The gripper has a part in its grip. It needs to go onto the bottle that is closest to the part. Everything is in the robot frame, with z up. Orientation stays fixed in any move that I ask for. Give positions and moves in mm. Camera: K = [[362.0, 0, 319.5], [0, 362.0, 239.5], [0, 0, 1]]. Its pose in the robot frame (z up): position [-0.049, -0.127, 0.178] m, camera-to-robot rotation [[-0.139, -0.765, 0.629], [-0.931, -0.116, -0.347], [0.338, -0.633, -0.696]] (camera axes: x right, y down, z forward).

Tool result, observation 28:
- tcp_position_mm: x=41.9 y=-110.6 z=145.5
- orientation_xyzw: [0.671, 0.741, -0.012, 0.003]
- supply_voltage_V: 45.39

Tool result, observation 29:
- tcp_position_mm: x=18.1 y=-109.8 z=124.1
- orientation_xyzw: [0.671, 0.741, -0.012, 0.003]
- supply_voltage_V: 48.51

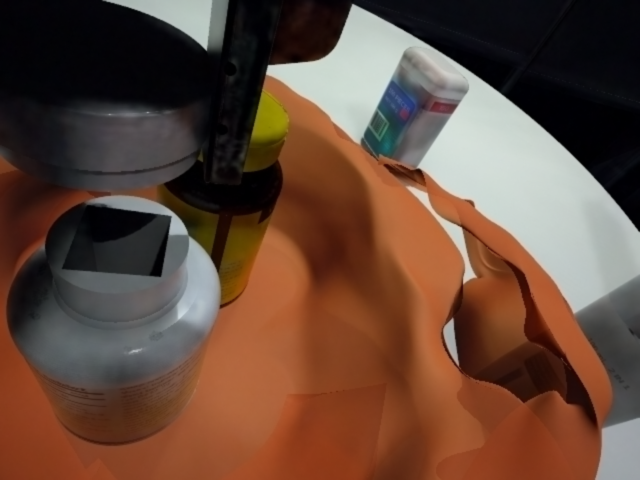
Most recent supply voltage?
48.51 V

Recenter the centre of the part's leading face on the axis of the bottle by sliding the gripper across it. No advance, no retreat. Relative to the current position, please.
x=-3.6 y=-2.4 z=0.0

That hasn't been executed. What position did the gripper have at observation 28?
x=41.9 y=-110.6 z=145.5

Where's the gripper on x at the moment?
18.1

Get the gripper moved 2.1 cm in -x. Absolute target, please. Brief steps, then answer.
Now at x=18.1 y=-109.8 z=124.1
Move by x=-21.0 y=0.0 z=0.0
x: 18.1 - 21.0 = -2.9
y: -109.8 + 0.0 = -109.8
z: 124.1 + 0.0 = 124.1
Answer: x=-2.9 y=-109.8 z=124.1
